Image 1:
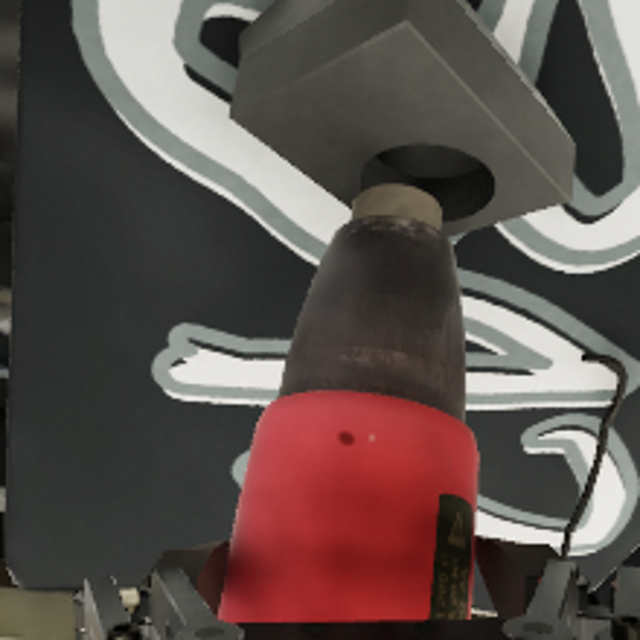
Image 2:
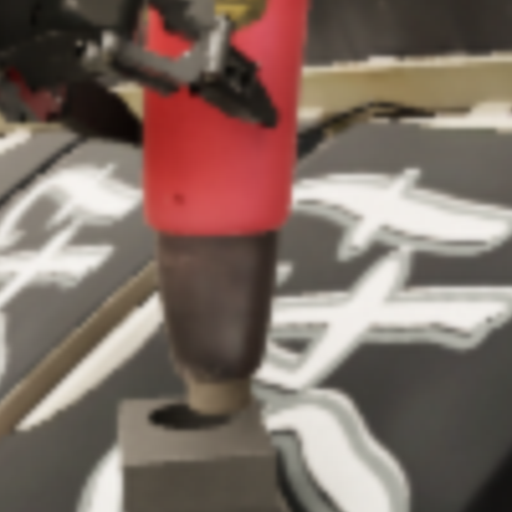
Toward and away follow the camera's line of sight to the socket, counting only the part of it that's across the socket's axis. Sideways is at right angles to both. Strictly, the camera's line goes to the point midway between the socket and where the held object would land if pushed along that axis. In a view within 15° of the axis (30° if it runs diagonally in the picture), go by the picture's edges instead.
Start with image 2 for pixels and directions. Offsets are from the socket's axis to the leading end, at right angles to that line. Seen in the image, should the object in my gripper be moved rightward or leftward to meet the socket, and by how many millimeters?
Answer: Leftward, 13 mm

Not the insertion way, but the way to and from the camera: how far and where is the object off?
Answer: 2 mm too far from the camera
